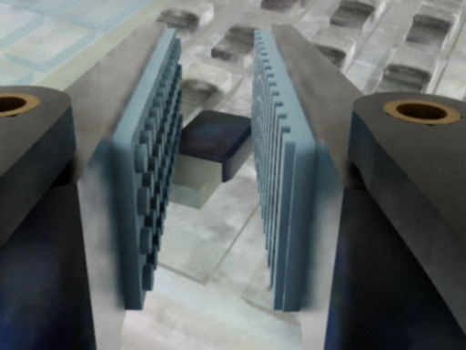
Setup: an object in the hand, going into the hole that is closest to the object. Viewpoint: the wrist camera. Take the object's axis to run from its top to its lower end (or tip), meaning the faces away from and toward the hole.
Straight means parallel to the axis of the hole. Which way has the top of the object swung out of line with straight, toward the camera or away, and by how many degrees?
Away from the camera, 10°

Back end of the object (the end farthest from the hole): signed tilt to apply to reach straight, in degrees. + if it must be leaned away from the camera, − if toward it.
-10°

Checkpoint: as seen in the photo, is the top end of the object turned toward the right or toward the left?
right

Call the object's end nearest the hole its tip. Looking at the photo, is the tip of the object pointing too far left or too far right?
It's pointing too far left.

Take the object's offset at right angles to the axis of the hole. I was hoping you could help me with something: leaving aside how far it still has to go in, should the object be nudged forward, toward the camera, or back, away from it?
back

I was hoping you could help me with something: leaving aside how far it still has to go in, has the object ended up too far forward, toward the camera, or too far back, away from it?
forward

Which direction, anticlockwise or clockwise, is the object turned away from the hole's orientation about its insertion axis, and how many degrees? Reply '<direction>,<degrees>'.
anticlockwise,5
